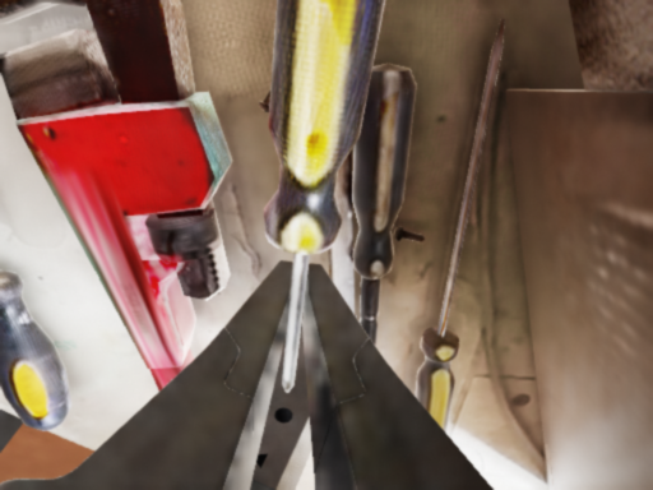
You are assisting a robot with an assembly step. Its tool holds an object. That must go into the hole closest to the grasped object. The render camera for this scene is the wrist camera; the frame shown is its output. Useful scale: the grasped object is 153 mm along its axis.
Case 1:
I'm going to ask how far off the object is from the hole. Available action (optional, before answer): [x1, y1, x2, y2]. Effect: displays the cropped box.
[200, 310, 330, 440]
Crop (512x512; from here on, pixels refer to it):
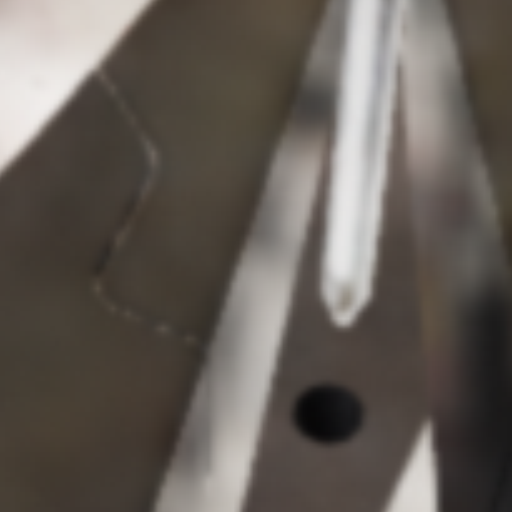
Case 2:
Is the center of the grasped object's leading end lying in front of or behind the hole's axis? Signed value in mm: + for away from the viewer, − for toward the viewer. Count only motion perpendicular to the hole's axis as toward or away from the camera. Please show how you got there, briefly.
Leading end at [342, 317], hole at [328, 413]
Gap along the axis ≈ 7.2 mm
Pushed straight in, it lands at [335, 371]
Its miss has a component of 42.3 px away from the viewer
Scale that way ≈ 9.31 px/mm
Offset = 42.3 / 9.31 = 4.5 mm
Answer: 4.5
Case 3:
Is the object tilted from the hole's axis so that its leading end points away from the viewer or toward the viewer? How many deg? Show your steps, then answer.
If it were straight, the object would be seen about 41° from end-on
It's seen about 36° from end-on
Its back end leans 41 - 36 = 5° toward the viewer, so its leading end points away from the viewer
Answer: 5° away
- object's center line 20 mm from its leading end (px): [362, 167]
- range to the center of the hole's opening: 15.3 cm
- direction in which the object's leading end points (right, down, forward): [-0.14, 0.83, 0.54]
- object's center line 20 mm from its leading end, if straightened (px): [362, 152]
